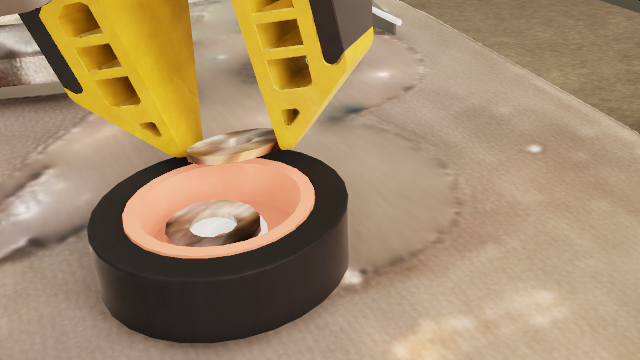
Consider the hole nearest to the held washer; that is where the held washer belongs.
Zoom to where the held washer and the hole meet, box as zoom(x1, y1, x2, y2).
zoom(100, 40, 420, 360)
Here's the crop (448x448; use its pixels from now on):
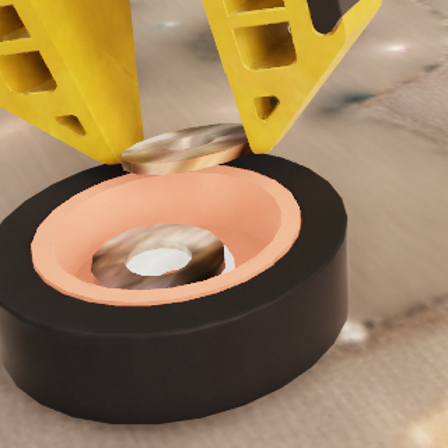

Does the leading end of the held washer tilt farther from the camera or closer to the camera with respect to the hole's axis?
Closer

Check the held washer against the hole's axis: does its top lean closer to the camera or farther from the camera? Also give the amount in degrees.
Farther, 13°

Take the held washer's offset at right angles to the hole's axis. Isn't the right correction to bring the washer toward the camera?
Yes

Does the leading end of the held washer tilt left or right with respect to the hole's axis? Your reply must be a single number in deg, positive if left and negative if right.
-5
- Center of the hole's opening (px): (167, 225)
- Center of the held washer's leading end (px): (192, 153)
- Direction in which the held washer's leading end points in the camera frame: [0.17, 0.94, 0.29]
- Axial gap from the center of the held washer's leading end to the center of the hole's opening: 4 mm
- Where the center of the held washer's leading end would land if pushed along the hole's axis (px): (194, 170)
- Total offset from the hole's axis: 23 mm
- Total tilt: 14°
